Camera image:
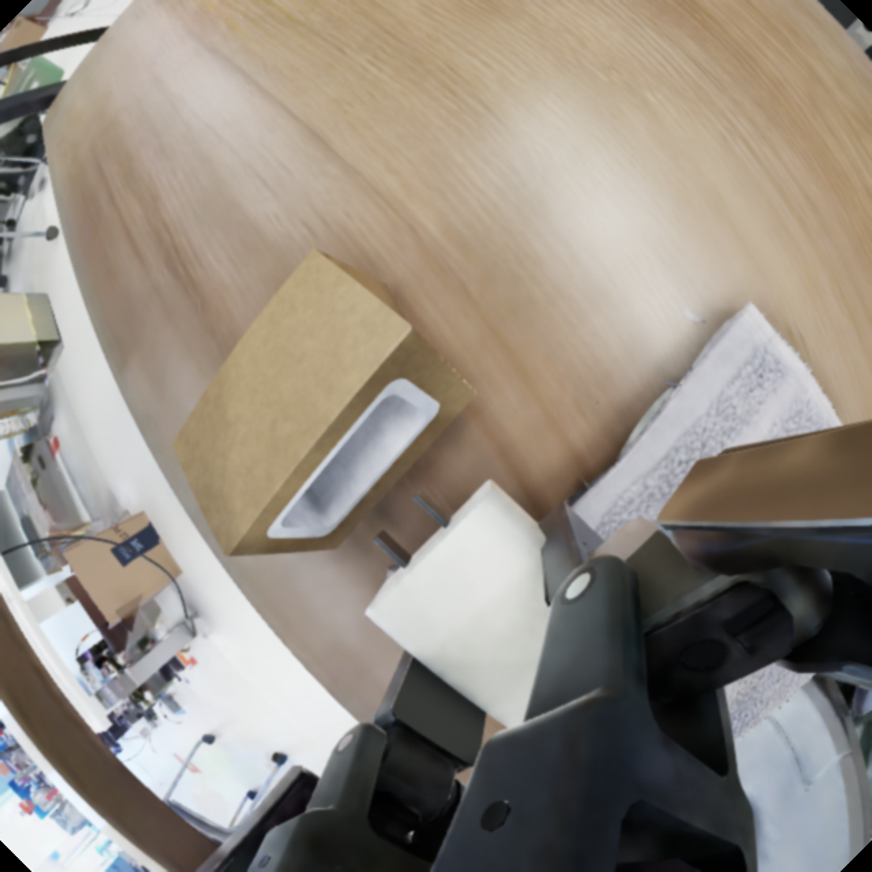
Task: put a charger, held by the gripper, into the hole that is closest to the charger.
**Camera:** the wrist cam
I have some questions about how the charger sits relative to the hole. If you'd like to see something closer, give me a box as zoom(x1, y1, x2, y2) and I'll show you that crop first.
zoom(190, 290, 710, 810)
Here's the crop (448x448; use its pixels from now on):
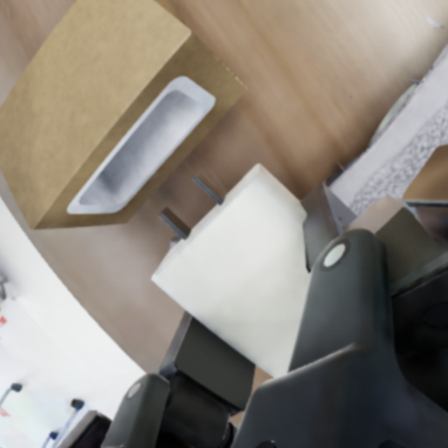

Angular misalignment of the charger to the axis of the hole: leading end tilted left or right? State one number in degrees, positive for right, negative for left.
-6

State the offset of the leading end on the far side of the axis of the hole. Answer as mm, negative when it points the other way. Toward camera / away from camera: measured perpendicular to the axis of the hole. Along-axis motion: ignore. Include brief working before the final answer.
Leading end at (178, 193), hole at (142, 154)
Gap along the axis ≈ 13.7 mm
Pushed straight in, it lands at (146, 155)
Its miss has a component of 2.9 px away from the camera
Scale that way ≈ 1.75 px/mm
Offset = 2.9 / 1.75 = 1.7 mm
Final answer: 1.7

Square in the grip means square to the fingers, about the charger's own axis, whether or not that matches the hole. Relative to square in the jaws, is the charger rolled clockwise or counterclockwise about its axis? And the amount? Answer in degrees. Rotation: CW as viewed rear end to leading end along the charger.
clockwise, 9 degrees

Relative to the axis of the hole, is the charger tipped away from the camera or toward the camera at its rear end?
away

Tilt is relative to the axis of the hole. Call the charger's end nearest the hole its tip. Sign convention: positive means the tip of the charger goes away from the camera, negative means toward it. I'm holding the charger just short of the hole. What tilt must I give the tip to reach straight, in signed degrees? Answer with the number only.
18

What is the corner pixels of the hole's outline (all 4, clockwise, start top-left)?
(172, 86), (208, 108), (122, 205), (74, 205)

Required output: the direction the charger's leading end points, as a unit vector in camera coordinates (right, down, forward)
[-0.72, -0.69, 0.07]

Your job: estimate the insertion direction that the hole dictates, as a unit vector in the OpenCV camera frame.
[-0.65, -0.65, 0.39]

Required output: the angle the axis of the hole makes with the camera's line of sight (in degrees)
63 degrees

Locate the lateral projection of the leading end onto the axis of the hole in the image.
(175, 193)
